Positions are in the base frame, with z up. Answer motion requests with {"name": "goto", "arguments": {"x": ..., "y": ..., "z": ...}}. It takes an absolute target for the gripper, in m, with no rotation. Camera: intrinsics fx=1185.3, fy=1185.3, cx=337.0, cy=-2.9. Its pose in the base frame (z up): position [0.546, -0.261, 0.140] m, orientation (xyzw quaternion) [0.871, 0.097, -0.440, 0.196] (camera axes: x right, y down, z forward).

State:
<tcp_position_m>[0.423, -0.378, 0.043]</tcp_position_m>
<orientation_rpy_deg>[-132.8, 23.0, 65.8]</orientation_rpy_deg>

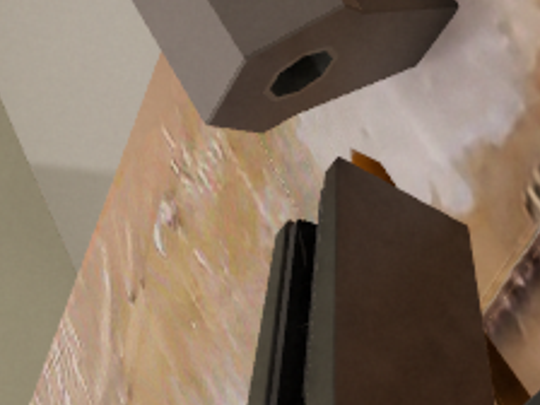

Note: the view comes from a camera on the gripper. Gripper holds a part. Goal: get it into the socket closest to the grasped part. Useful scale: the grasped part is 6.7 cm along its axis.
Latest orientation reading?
[-132.8, 23.0, 65.8]
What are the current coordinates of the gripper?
[0.423, -0.378, 0.043]
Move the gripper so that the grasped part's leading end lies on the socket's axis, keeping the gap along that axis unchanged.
{"name": "goto", "arguments": {"x": 0.424, "y": -0.376, "z": 0.045}}
